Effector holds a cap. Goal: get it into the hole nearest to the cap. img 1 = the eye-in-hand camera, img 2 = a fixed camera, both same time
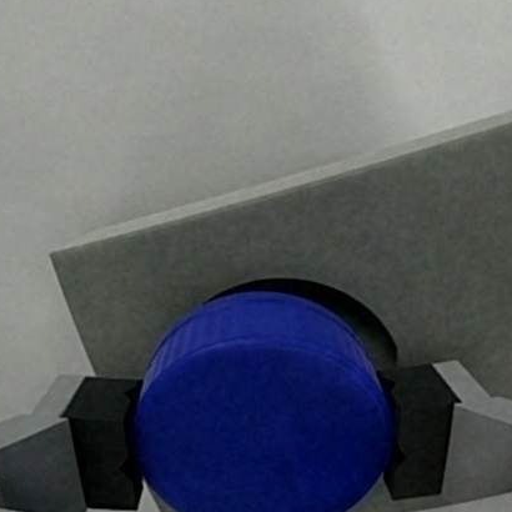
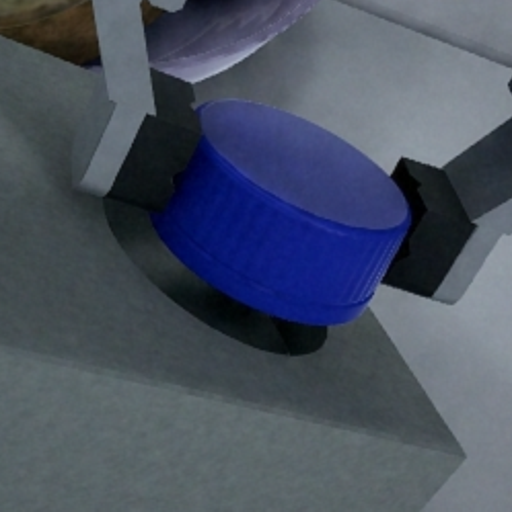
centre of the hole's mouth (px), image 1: (284, 387)
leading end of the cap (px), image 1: (260, 394)
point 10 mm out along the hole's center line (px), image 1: (279, 415)
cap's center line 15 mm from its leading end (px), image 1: (262, 442)
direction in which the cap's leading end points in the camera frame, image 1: [-0.03, -0.08, 1.00]
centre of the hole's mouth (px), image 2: (218, 261)
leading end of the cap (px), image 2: (258, 249)
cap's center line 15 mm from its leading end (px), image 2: (298, 176)
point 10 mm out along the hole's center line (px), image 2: (251, 216)
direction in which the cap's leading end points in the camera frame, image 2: [-0.42, 0.82, 0.38]
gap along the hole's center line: 6.2 mm
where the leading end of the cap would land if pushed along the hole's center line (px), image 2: (238, 276)
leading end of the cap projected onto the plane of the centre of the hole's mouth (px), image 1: (264, 378)
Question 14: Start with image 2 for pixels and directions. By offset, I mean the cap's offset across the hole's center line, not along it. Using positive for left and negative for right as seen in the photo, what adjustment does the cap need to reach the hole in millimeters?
+4.2 mm
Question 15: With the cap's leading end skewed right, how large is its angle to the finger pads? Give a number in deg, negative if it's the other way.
-1
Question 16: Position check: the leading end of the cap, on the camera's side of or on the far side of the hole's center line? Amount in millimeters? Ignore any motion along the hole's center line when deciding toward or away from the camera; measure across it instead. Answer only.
camera's side, 0.1 mm
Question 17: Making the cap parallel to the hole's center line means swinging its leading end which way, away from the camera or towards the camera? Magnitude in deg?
towards, 4°
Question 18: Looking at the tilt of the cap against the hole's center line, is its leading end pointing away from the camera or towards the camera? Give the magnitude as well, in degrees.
away, 4°
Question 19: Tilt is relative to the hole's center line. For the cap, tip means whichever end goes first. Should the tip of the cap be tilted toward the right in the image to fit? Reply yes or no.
no
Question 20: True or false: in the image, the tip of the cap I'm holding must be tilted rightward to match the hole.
False
